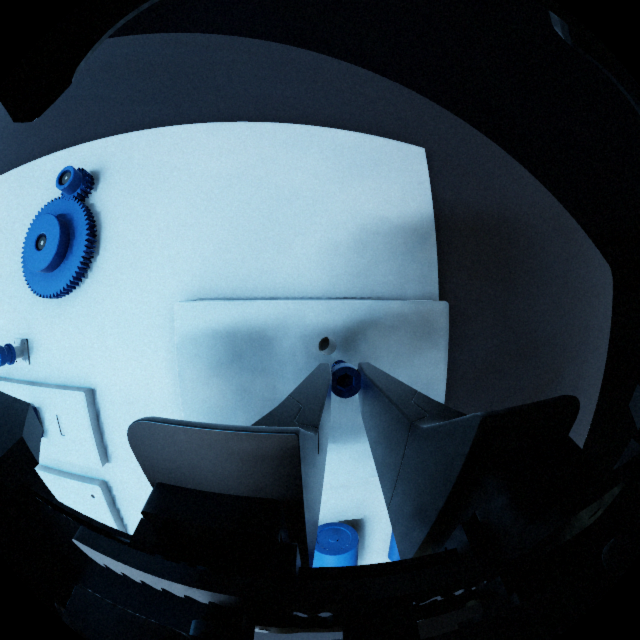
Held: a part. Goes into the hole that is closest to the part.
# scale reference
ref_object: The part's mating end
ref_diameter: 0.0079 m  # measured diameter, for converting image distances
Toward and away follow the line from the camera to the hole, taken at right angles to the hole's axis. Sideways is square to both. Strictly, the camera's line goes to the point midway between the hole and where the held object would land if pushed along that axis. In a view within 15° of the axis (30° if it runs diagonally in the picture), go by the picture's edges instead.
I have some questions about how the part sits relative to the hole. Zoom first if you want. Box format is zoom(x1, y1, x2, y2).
zoom(280, 300, 380, 400)
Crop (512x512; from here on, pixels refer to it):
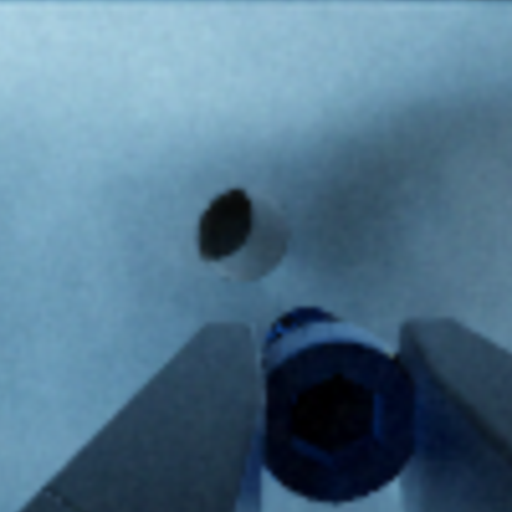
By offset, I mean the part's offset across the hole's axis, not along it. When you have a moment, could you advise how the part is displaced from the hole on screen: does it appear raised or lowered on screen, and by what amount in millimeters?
Lowered, 6.1 mm
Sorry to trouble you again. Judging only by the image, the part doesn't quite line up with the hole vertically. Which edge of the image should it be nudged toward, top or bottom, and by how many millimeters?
Top, 6.1 mm
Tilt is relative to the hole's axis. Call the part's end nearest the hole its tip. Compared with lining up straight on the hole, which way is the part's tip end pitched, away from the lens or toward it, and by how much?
Away from the lens, 11°
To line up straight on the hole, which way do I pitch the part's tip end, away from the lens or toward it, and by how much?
Toward the lens, 11°
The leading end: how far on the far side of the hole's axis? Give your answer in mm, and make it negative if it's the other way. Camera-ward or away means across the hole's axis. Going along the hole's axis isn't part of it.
8.1
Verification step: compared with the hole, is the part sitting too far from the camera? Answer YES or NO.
YES
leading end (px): (306, 348)
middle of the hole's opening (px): (244, 234)
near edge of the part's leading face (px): (270, 325)
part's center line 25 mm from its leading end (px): (333, 414)
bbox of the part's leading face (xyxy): [263, 305, 350, 390]
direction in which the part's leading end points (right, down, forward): [-0.01, -0.02, 1.00]
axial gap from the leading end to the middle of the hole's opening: 9.2 mm
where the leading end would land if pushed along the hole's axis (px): (279, 329)
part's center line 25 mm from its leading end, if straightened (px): (403, 415)
